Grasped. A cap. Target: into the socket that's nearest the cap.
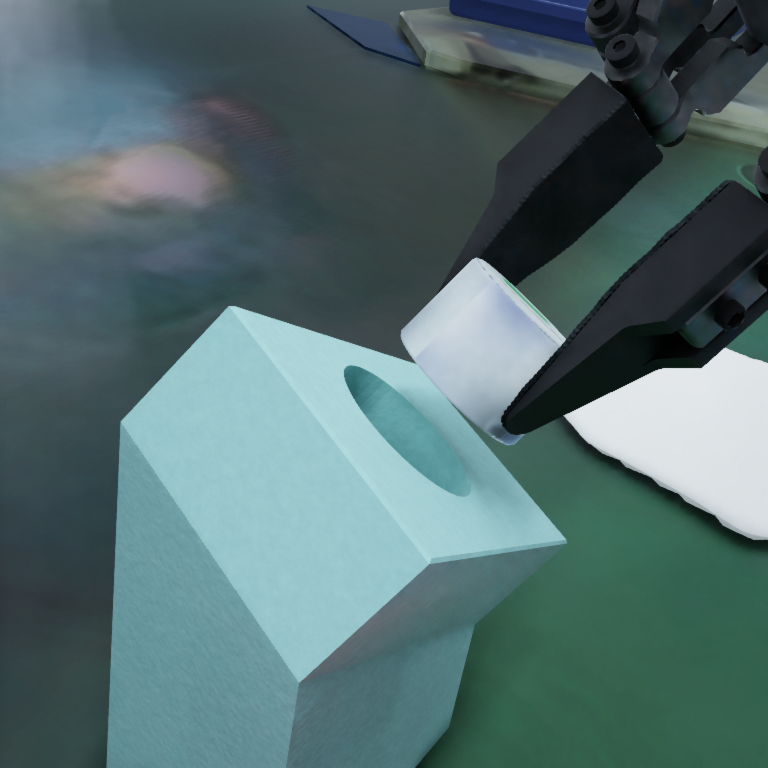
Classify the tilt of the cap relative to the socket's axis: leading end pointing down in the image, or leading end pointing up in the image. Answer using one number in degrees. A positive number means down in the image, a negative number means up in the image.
0
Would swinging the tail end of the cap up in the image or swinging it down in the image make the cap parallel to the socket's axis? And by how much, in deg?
0°
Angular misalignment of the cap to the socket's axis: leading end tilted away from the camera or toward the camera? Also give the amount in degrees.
toward, 1°
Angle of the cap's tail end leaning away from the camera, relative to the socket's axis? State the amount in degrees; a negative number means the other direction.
1
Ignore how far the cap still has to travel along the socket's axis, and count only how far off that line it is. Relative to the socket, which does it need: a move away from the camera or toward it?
toward
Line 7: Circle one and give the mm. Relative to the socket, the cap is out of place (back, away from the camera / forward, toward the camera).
Back, away from the camera, 9 mm
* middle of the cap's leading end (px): [456, 387]
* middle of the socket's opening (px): [408, 429]
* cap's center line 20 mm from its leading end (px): [528, 318]
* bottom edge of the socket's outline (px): [470, 493]
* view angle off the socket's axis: 76°
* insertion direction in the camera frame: [-0.69, 0.68, 0.24]
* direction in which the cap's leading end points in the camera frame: [-0.69, 0.69, 0.22]
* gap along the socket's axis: 11 mm
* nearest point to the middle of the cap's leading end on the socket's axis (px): [448, 391]
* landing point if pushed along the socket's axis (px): [418, 424]
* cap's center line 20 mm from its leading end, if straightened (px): [528, 318]
